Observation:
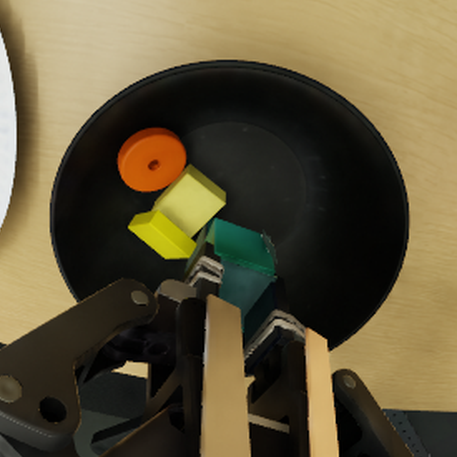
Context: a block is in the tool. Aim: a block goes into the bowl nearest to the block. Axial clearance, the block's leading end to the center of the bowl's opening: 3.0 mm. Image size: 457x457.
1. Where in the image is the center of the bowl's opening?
[229, 253]

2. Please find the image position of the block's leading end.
[228, 256]

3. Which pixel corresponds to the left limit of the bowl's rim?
[56, 248]

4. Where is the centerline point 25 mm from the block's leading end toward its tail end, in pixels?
[230, 289]

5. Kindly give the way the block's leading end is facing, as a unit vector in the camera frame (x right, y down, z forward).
[-0.08, -0.50, 0.86]

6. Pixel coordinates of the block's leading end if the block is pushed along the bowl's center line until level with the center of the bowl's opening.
[228, 252]

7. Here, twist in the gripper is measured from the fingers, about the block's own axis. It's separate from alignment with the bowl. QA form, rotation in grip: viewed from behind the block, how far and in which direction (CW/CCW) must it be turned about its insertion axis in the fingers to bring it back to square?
7.4° CW

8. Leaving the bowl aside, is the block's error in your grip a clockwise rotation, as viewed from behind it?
No

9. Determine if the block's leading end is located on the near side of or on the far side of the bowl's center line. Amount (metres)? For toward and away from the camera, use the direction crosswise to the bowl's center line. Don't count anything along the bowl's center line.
Near side, 0.0005 m

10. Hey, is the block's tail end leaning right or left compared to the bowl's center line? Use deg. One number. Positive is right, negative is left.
+2.3

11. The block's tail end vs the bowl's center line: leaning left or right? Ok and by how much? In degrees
Right, 2.3 deg

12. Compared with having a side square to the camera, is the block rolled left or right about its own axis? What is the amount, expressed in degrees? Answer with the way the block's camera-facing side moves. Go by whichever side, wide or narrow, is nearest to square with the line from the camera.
Right, 24.8 deg
